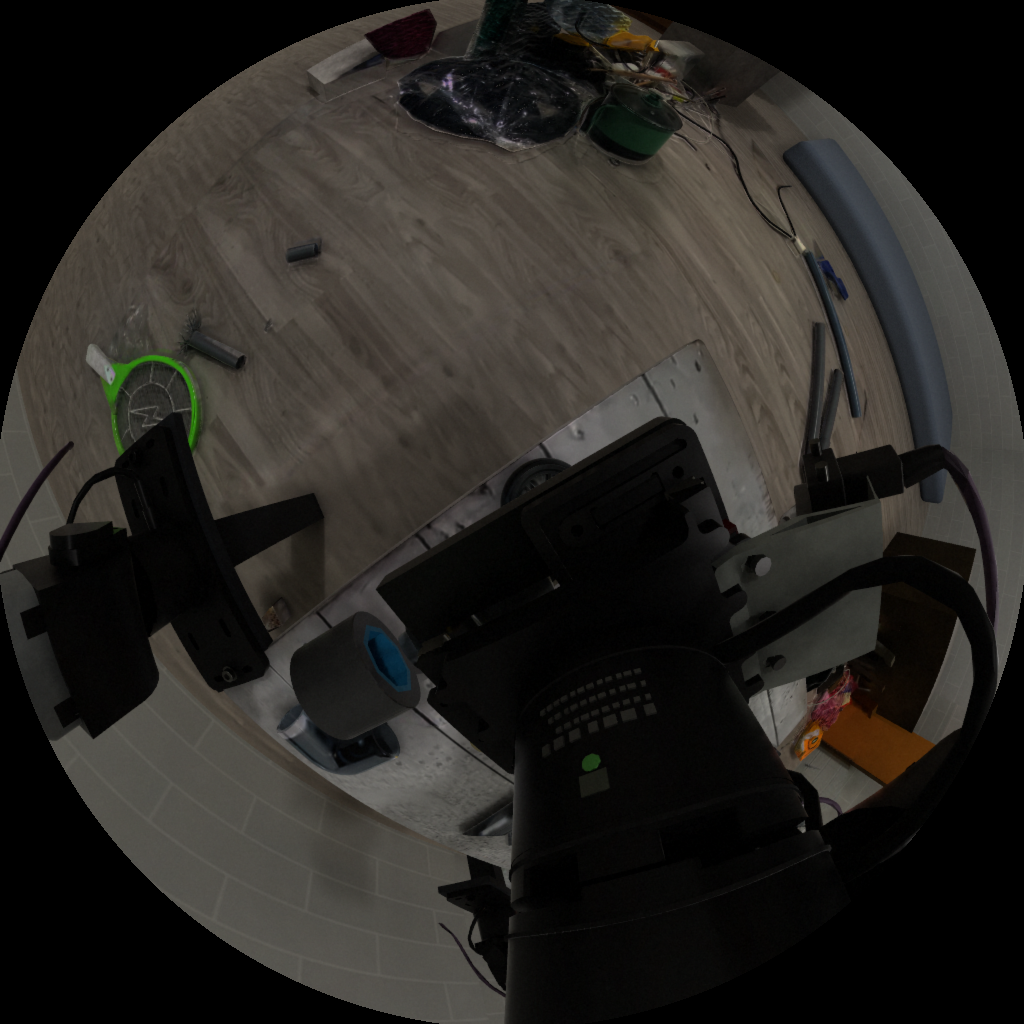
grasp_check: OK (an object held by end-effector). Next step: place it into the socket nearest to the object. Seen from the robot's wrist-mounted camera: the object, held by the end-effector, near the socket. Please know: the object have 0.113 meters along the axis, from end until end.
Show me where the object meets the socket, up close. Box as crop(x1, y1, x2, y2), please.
crop(350, 600, 460, 710)
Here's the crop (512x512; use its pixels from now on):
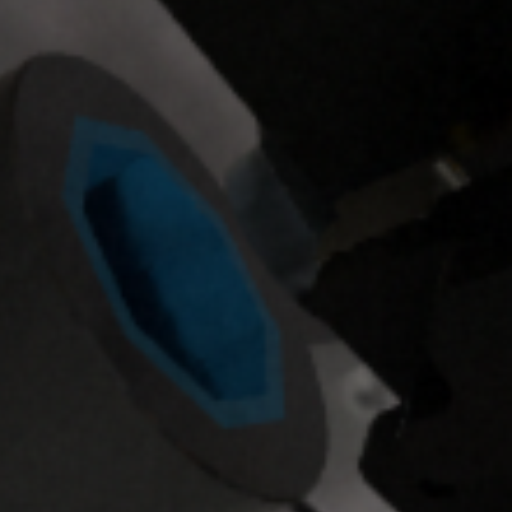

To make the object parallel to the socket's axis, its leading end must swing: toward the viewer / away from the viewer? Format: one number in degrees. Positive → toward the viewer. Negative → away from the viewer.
-2.0

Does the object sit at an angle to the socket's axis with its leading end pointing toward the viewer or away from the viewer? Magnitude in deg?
toward, 2.0 deg
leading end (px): (287, 245)
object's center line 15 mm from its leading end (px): (396, 167)
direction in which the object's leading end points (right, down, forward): [-0.79, 0.58, -0.17]
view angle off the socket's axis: 67.7 deg
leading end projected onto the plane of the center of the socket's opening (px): (196, 297)
